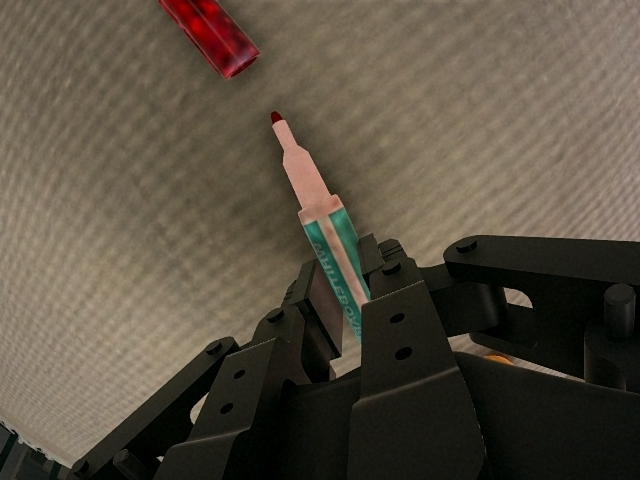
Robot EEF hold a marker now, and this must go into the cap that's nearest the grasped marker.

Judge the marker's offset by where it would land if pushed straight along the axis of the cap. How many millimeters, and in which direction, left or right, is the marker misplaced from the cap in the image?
1.9 mm, left
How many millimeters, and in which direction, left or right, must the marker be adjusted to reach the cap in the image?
1.9 mm, right
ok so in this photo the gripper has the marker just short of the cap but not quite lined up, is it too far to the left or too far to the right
too far to the left
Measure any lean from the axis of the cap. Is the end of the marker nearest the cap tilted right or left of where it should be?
right
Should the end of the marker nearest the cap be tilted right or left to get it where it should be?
left
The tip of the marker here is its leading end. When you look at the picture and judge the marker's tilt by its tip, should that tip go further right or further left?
The tip should go further left.
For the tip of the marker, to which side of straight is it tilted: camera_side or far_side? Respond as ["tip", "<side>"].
["tip", "far_side"]
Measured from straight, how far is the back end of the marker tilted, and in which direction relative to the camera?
18°, toward the camera
